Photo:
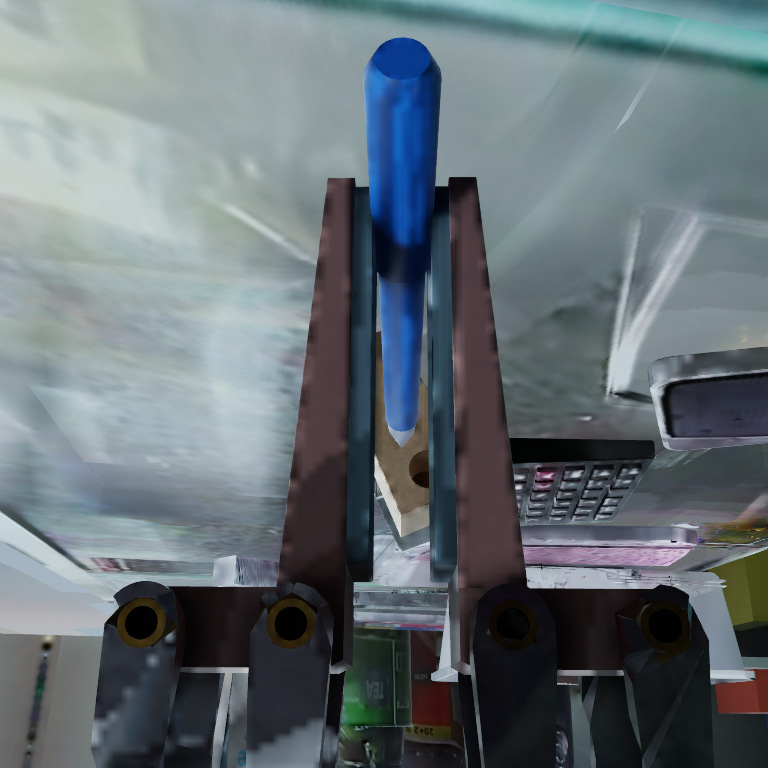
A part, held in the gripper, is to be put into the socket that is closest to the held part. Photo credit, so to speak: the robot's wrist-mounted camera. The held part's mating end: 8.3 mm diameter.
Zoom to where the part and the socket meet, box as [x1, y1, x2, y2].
[330, 360, 510, 540]
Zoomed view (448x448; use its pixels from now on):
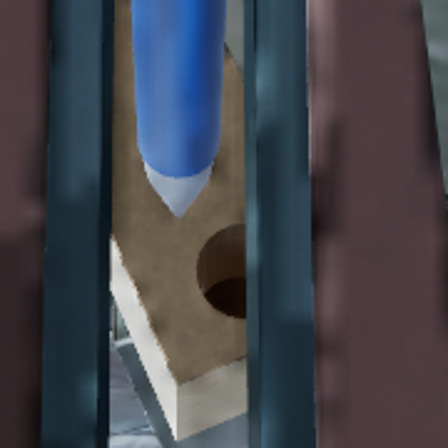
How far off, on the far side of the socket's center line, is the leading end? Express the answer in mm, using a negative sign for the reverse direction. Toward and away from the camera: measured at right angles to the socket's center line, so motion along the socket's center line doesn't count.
-5.3
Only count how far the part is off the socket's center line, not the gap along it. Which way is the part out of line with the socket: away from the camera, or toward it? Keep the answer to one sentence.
It is out of line toward the camera.
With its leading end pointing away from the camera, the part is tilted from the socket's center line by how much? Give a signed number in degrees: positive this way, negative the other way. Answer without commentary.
-2
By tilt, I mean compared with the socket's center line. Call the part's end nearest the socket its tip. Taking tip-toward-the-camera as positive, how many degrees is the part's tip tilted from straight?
2 degrees
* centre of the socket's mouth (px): (245, 270)
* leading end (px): (178, 213)
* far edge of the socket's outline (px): (247, 223)
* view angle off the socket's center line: 17°
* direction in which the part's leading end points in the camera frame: [0.02, 0.41, 0.91]
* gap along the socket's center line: 38.9 mm
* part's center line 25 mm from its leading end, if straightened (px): (178, 136)
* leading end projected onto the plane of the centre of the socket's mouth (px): (178, 307)
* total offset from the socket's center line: 9.9 mm
